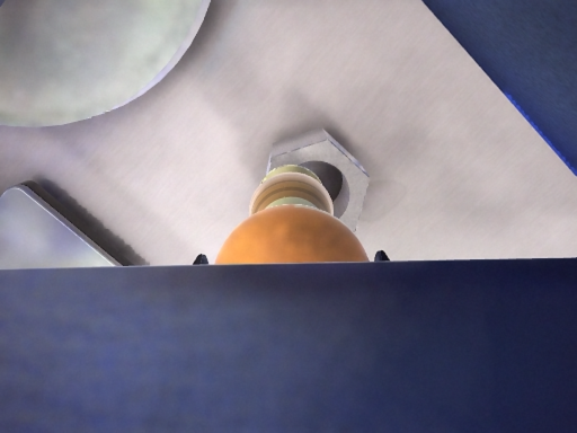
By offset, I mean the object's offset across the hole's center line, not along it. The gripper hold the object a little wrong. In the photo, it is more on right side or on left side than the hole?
Left side
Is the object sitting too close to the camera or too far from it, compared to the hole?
Too close
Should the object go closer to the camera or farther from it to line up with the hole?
Farther
